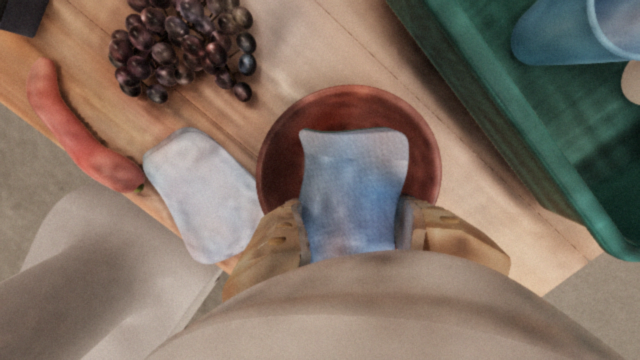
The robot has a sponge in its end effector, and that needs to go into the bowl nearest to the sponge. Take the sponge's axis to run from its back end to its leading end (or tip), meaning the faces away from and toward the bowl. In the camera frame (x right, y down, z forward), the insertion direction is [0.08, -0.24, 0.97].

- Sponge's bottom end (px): (348, 204)
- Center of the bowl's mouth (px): (345, 182)
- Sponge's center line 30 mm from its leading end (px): (349, 221)
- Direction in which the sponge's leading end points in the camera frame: [0.09, -0.29, 0.95]
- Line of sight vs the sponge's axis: 23°
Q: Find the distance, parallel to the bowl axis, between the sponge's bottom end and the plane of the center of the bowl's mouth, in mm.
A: Can't tell exactly when looking along the axis: about 0 to 17 mm. A side view would settle it.
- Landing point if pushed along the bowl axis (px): (347, 200)
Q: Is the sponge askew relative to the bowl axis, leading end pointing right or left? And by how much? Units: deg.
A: Right, 1°
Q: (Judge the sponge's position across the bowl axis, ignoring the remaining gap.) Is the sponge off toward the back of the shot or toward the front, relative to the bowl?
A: Toward the back
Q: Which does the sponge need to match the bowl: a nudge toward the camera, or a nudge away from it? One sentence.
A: It needs a nudge toward the camera.
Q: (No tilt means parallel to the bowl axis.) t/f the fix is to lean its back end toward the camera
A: true
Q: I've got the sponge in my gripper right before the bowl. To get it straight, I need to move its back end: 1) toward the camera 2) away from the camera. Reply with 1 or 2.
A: 1
